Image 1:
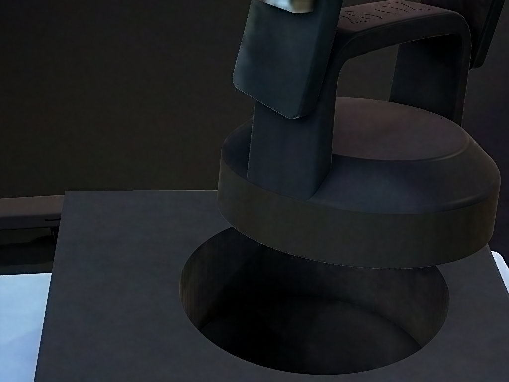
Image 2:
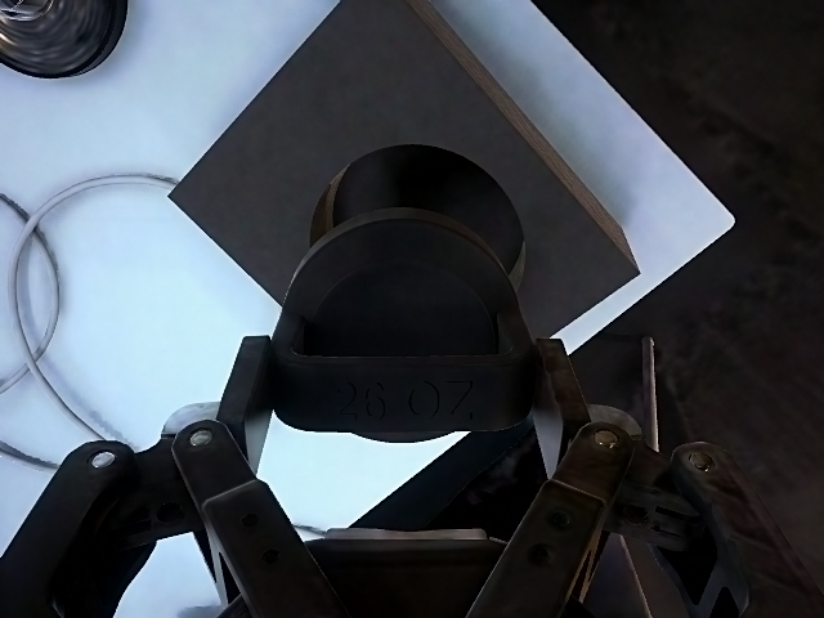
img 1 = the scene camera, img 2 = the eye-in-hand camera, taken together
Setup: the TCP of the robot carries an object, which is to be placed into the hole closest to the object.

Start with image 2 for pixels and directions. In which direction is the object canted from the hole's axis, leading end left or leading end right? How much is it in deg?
8 degrees left

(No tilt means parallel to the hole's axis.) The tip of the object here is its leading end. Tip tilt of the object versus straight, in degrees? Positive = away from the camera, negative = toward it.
+8°

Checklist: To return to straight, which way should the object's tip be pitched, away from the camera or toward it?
The tip should be pitched 8° toward the camera.

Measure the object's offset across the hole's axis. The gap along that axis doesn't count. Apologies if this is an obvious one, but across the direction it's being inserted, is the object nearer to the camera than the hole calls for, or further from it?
further

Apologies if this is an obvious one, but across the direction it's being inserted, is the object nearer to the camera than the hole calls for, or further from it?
further
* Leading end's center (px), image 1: (353, 211)
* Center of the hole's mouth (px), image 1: (313, 286)
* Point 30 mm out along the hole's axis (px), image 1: (319, 200)
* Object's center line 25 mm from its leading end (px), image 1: (363, 125)
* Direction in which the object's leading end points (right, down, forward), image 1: [-0.08, 0.93, 0.35]
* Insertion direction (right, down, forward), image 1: [-0.03, 0.85, 0.52]
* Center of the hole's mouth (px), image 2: (415, 254)
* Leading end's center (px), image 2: (401, 320)
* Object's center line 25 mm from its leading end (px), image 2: (401, 351)
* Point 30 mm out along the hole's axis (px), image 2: (401, 286)
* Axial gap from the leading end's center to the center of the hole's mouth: 31.3 mm
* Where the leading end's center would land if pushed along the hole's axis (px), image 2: (415, 283)
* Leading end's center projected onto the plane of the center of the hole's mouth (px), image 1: (345, 302)
